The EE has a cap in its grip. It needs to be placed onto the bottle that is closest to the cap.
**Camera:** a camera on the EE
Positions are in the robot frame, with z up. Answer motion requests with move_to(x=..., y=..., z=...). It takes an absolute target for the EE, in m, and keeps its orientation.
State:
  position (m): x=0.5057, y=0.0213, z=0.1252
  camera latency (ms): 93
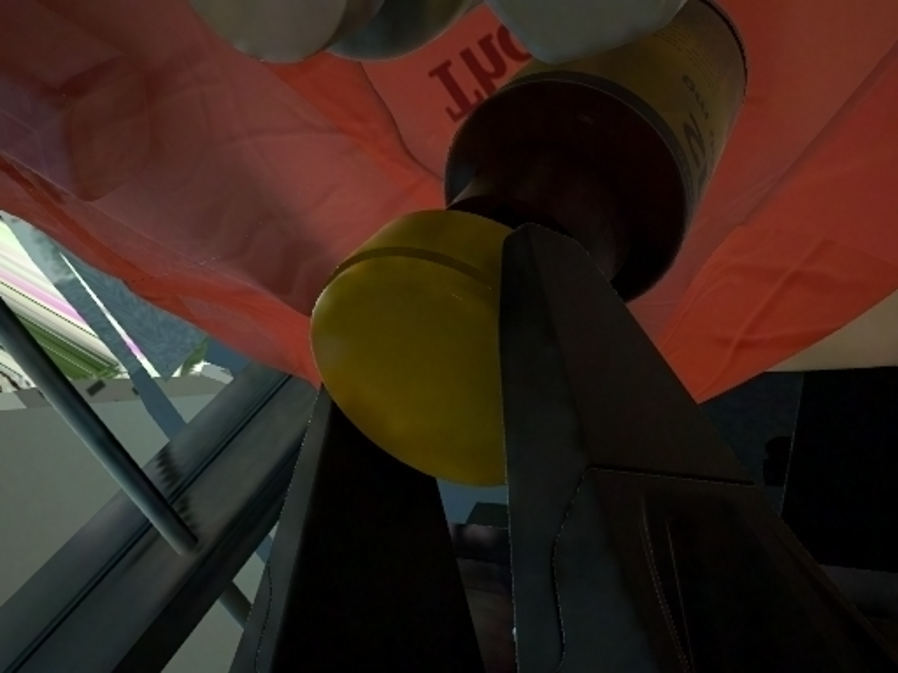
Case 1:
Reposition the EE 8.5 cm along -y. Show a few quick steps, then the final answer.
Now at x=0.5057, y=0.0213, z=0.1252
Move by x=0.0000, y=-0.0850, z=0.0000
x: 0.5057 + 0.0000 = 0.5057
y: 0.0213 - 0.0850 = -0.0637
z: 0.1252 + 0.0000 = 0.1252
Answer: move_to(x=0.5057, y=-0.0637, z=0.1252)
